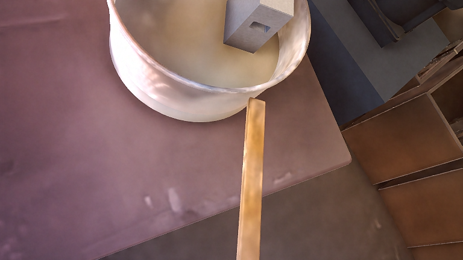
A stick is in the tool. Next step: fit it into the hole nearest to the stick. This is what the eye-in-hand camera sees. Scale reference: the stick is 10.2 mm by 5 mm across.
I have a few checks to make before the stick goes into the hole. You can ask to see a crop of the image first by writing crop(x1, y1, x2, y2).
crop(160, 0, 350, 190)
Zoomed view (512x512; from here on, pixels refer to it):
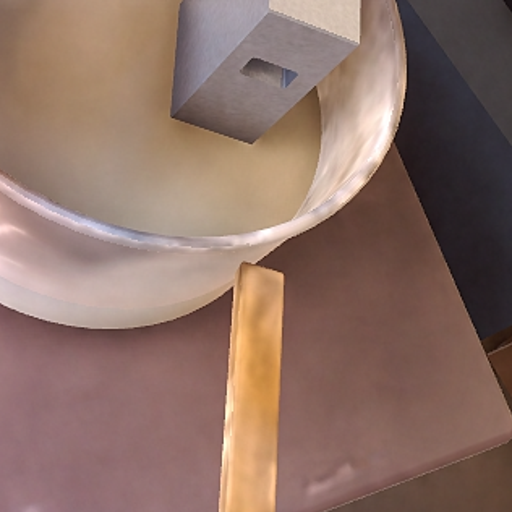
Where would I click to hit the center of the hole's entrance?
(268, 73)
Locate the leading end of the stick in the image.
(259, 272)
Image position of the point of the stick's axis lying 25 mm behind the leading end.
(254, 366)
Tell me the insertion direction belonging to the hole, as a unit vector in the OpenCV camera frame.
[0.06, -0.92, 0.39]
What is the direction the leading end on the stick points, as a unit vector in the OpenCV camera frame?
[0.07, -0.81, 0.59]
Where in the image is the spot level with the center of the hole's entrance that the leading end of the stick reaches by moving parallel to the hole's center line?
(269, 77)
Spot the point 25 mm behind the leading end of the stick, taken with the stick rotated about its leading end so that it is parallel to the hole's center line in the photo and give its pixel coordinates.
(254, 379)
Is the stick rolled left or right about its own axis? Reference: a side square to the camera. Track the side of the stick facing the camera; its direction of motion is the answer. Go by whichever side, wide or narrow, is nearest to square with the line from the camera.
Right
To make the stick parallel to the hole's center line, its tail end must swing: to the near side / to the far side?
Far side
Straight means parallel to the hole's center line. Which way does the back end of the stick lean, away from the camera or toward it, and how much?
Toward the camera, 13 degrees.
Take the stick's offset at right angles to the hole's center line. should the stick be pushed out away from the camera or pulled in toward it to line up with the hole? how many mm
pulled in toward the camera, 1.6 mm
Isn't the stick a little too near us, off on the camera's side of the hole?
No
